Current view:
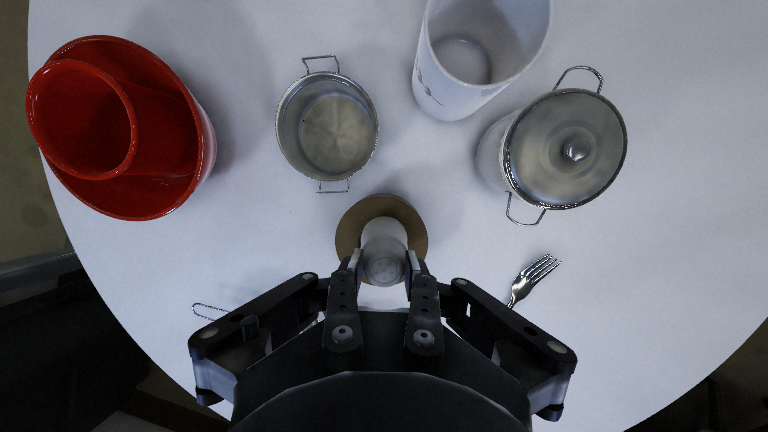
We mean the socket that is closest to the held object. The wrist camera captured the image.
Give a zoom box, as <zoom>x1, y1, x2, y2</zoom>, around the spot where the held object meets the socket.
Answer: <zoom>340, 180, 440, 280</zoom>
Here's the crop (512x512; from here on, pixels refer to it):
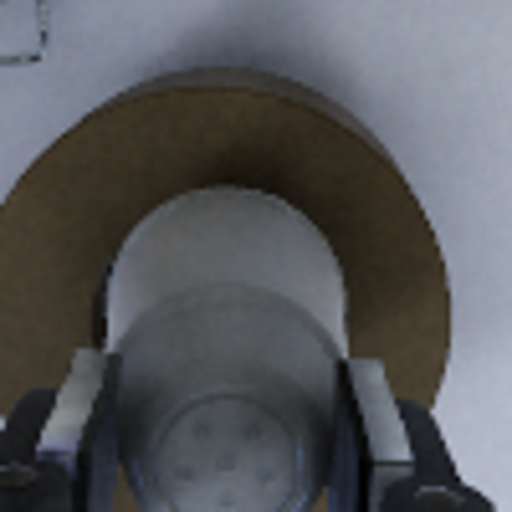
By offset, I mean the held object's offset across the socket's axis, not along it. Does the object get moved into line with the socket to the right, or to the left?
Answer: left
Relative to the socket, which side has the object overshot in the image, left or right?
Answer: Right
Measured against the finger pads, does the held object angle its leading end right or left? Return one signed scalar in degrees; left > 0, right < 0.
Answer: 0.7
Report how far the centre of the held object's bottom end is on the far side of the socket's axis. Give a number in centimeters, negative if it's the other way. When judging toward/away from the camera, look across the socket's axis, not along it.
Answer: -0.88
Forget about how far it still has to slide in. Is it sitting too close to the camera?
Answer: Yes
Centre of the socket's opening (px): (210, 325)
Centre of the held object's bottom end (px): (225, 299)
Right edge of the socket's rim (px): (329, 346)
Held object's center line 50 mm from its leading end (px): (227, 404)
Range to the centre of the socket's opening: 23.6 cm
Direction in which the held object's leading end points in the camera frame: [0.00, -0.22, 0.98]
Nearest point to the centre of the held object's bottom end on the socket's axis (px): (207, 340)
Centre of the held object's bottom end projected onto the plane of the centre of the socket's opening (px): (228, 285)
